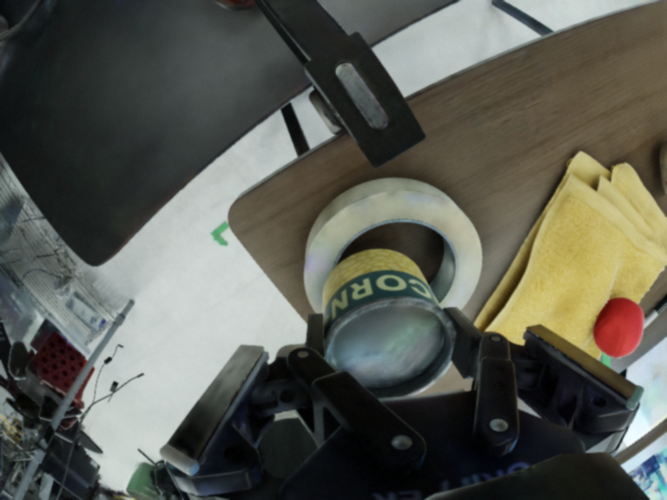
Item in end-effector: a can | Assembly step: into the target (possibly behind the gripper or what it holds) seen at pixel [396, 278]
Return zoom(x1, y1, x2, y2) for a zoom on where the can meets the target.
zoom(160, 190, 460, 490)
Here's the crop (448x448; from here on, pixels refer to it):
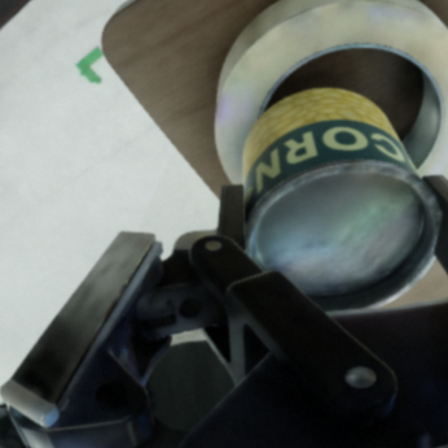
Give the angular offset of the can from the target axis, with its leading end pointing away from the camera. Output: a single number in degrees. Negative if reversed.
+4
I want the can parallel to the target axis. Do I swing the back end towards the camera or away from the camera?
Away
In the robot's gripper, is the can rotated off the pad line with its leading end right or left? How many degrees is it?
0 deg
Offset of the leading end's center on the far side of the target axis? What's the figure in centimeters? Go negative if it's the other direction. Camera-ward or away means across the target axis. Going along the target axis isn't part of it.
+0.48
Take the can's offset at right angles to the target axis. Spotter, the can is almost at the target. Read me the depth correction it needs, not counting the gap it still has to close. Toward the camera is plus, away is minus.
+4.8 mm
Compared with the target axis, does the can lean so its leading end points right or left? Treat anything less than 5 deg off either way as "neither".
neither
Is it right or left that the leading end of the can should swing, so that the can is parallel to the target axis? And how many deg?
2 deg right
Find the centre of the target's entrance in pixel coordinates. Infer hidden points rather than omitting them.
[353, 132]
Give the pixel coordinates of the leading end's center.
[320, 158]
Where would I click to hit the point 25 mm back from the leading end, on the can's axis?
[329, 194]
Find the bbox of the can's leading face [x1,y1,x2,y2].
[242, 87, 395, 219]
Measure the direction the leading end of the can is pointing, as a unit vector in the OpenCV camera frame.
[-0.03, -0.40, 0.92]
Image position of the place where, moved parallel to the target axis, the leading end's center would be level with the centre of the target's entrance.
[319, 152]
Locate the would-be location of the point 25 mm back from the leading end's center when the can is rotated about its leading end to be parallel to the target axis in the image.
[328, 199]
